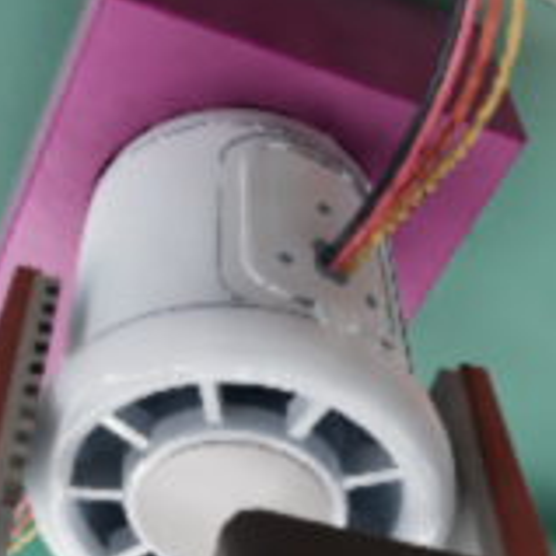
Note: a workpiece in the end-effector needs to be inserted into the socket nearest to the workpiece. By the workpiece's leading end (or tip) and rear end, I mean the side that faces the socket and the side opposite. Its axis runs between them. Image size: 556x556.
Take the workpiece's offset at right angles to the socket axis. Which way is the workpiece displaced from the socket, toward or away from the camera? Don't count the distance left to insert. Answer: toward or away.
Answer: toward
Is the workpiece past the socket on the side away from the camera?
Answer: No
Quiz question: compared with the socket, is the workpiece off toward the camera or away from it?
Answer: Toward it
